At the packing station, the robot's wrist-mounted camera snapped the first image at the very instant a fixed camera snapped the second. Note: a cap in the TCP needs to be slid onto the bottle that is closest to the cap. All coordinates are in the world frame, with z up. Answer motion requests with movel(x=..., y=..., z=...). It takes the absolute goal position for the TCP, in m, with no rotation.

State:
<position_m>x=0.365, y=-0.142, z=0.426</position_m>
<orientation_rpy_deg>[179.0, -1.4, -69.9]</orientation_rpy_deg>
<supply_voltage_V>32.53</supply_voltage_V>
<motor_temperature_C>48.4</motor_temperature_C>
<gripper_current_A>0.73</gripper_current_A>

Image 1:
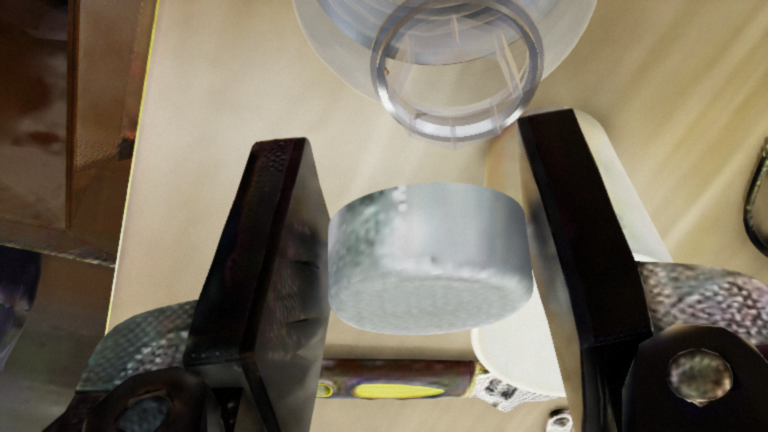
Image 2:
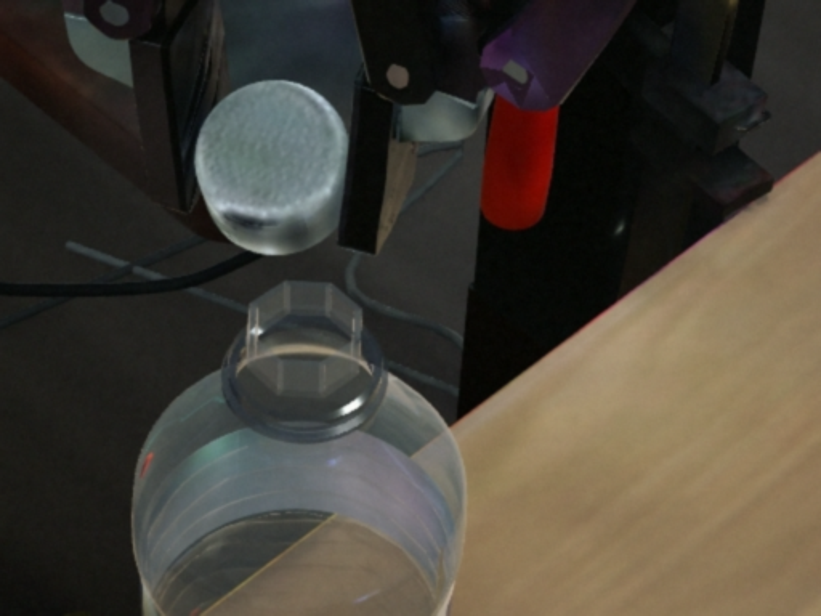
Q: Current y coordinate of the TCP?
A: -0.142
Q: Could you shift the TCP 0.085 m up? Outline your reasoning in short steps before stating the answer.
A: Now at x=0.365, y=-0.142, z=0.426
Move by x=0.000, y=0.000, z=0.085
x: 0.365 + 0.000 = 0.365
y: -0.142 + 0.000 = -0.142
z: 0.426 + 0.085 = 0.511
=> movel(x=0.365, y=-0.142, z=0.511)
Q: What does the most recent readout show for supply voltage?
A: 32.53 V
